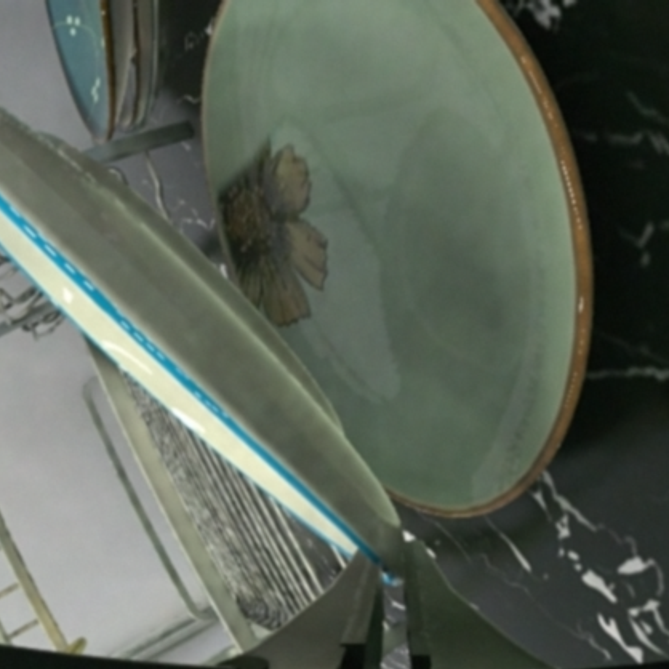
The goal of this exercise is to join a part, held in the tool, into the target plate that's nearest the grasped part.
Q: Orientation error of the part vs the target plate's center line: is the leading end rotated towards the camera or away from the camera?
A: towards
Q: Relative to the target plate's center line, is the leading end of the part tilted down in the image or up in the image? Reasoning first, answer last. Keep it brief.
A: Leading end at (172,299)
20 mm back along its center line: (127,349)
If it were straight, that would be at (111,325)
The difference has a component of 28.7 px down in the image
At about 3.36 px/mm, that's 28.7 / 3.36 = 8.5 mm
Its tail end leans asin(8.5 / 20) = 25° that way, so its leading end points up in the image
Answer: up
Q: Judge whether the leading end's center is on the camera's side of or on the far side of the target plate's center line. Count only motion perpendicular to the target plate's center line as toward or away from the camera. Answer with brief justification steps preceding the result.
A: Leading end at (172,299), target plate at (323,236)
Gap along the axis ≈ 50.6 mm
Pushed straight in, it lands at (315,248)
Its miss has a component of 11.4 px away from the camera
Scale that way ≈ 1.42 px/mm
Offset = 11.4 / 1.42 = 8.0 mm
Answer: far side
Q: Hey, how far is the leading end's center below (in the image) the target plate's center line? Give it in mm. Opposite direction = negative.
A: 3.2
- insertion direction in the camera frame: [0.78, -0.43, 0.45]
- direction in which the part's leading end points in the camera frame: [0.61, -0.76, 0.21]
